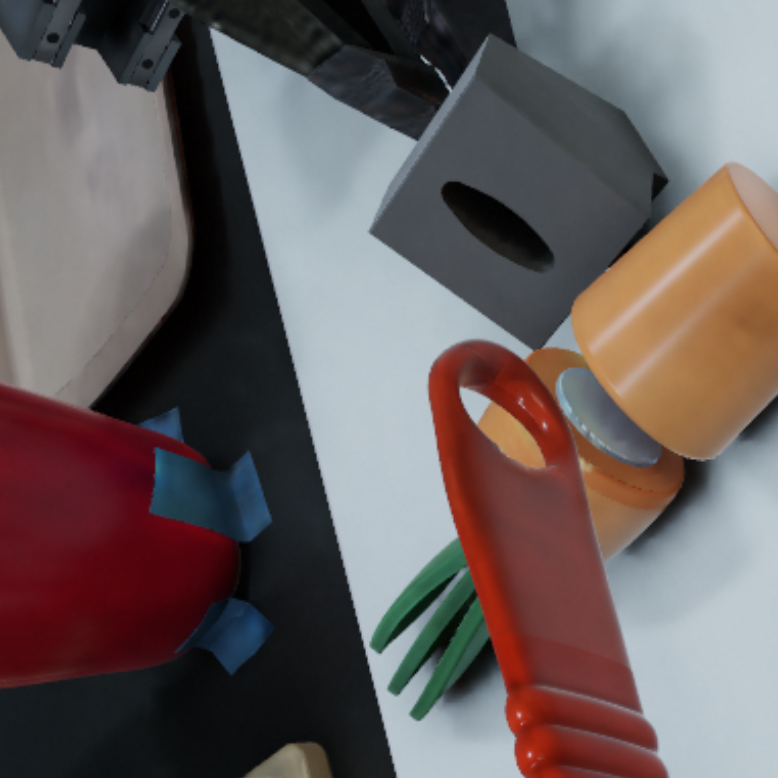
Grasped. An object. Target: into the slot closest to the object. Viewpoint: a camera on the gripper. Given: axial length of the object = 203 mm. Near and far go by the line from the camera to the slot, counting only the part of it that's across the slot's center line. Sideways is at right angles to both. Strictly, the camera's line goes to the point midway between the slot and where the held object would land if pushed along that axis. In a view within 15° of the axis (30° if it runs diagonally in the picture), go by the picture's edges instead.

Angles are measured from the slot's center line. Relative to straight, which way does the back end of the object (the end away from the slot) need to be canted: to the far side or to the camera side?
Camera side
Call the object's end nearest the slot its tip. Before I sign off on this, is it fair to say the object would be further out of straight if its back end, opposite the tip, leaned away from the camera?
Yes
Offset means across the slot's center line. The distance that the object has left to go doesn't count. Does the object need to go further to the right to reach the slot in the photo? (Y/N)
N
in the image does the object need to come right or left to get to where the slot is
left
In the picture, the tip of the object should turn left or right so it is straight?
right
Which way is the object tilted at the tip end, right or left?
Left
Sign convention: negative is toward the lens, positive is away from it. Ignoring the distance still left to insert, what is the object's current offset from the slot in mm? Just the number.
-13.5
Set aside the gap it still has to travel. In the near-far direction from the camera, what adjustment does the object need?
Move it farther from the camera.
